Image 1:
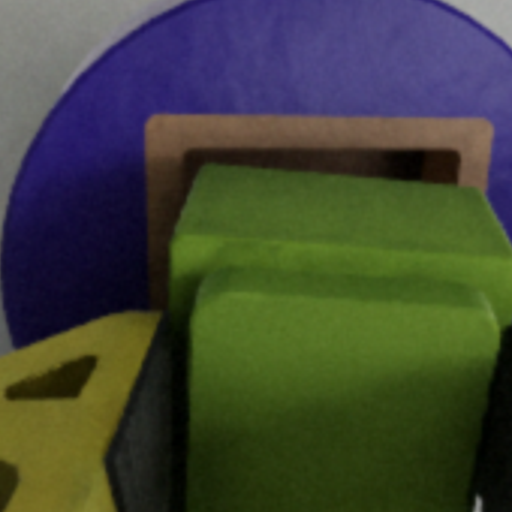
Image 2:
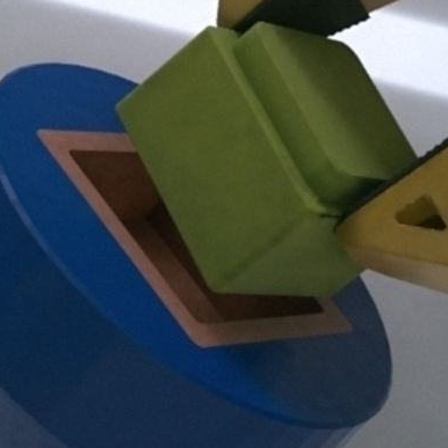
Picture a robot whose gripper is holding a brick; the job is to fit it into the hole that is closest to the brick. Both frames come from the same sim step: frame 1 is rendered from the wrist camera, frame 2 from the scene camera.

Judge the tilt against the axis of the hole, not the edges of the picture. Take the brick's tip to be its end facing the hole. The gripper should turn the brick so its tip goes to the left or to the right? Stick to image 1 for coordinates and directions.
So the tip goes to the left.
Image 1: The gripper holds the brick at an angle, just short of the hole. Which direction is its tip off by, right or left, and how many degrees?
Right, 9 degrees
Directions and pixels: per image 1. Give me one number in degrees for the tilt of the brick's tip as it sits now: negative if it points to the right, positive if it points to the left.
-9°
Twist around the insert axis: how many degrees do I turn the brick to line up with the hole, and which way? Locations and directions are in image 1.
3°, counterclockwise
